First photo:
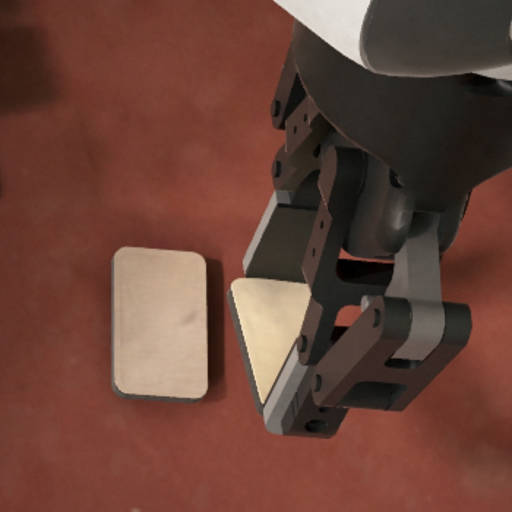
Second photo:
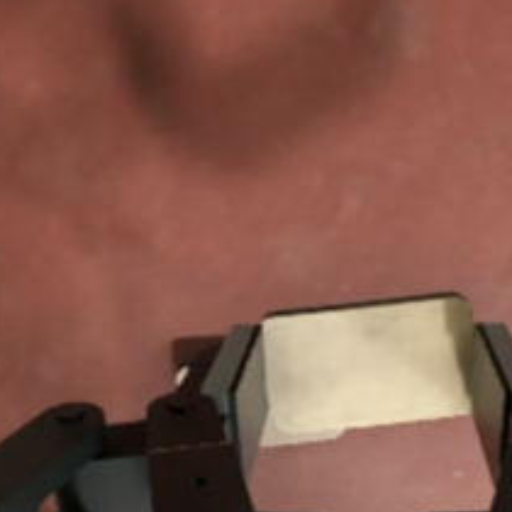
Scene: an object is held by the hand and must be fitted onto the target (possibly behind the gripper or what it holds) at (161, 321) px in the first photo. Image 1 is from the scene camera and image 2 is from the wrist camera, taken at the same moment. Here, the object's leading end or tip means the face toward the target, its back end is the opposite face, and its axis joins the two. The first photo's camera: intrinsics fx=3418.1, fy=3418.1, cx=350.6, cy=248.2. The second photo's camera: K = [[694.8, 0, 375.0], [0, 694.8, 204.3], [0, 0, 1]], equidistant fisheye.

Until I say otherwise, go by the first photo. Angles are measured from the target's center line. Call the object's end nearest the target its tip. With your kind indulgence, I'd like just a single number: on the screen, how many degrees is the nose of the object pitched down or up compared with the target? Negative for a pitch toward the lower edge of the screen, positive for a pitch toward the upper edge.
-16°
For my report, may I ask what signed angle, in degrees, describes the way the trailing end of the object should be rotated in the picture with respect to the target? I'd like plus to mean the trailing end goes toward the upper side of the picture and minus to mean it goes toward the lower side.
-16°
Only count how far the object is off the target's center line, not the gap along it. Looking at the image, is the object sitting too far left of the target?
No
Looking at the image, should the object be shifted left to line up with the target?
Yes
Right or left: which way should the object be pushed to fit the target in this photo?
It should be pushed to the left.
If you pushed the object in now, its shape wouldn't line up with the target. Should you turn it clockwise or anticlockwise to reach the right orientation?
Turn it clockwise.
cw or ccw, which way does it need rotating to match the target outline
cw
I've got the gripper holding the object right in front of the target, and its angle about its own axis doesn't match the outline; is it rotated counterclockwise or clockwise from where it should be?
It's rotated 7° counterclockwise from where it should be.
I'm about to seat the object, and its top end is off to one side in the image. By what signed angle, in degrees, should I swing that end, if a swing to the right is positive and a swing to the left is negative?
-5°
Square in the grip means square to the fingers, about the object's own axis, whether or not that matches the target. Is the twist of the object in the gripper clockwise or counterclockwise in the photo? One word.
counterclockwise
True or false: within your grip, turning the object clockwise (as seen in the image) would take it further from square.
False
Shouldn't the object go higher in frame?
Yes
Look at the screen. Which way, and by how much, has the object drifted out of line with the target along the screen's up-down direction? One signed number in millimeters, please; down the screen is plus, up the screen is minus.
+19.9 mm
